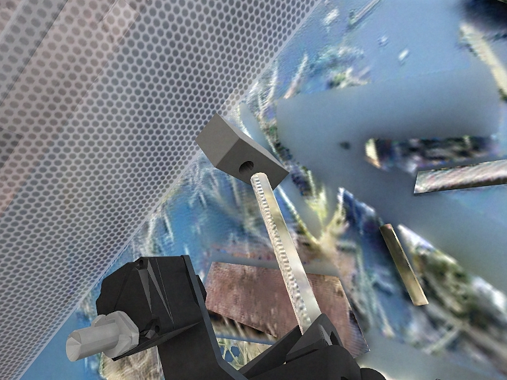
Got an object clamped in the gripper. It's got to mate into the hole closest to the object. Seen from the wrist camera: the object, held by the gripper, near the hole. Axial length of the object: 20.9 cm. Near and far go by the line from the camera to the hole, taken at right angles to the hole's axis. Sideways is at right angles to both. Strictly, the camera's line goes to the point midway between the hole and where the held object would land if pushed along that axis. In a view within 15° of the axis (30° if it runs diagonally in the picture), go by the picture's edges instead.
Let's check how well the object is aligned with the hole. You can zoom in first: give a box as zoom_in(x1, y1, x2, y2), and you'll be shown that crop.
zoom_in(220, 140, 330, 250)
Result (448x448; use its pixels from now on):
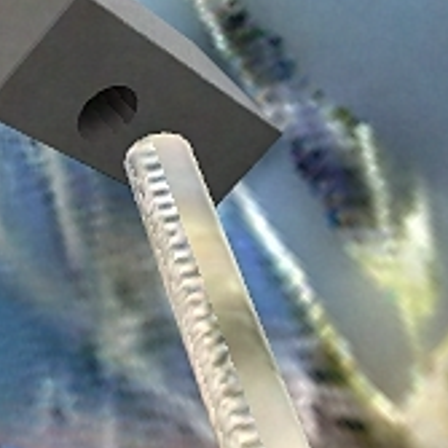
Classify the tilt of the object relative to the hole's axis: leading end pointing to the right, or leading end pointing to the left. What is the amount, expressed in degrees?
15° right
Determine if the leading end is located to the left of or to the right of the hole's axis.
right
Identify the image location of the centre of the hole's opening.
[107, 114]
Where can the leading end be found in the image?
[157, 157]
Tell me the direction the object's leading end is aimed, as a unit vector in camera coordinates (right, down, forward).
[-0.24, -0.72, 0.65]
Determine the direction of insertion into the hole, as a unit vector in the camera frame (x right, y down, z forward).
[-0.51, -0.63, 0.58]
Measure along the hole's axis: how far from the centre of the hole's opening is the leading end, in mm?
23 mm
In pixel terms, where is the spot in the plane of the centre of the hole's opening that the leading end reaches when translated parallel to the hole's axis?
[113, 105]
